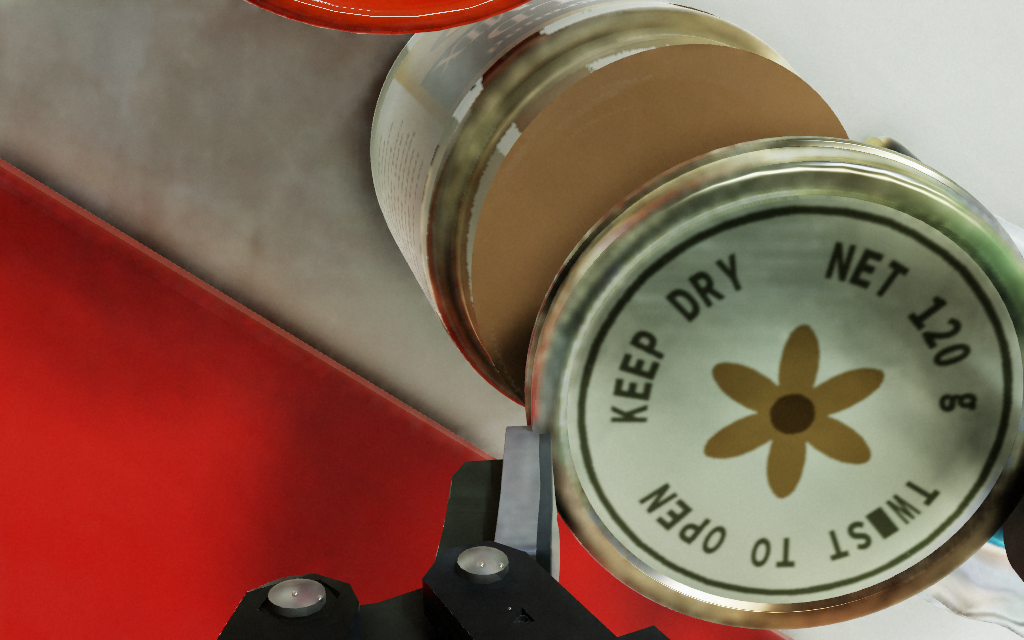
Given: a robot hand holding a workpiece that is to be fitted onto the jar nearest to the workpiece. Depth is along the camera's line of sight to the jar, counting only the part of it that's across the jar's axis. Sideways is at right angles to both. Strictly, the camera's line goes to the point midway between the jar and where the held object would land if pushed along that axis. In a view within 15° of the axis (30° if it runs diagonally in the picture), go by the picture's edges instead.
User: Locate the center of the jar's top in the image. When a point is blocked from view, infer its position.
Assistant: (676, 259)
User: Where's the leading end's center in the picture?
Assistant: (780, 389)
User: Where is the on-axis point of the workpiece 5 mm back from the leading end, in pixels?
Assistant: (787, 404)
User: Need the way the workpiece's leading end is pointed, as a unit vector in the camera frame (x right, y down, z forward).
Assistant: [0.03, -0.36, 0.93]
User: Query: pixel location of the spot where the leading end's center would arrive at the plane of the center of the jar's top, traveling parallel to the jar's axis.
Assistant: (710, 328)
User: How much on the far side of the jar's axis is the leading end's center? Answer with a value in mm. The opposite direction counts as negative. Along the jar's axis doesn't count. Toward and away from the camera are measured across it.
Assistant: 13.2
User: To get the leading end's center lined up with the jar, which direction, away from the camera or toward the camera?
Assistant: toward
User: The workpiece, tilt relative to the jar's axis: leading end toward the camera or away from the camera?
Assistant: away
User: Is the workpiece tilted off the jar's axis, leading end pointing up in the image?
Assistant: yes
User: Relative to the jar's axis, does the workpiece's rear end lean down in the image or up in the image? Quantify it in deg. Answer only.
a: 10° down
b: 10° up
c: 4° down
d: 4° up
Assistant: a
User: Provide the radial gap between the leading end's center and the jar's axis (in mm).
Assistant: 14.1 mm
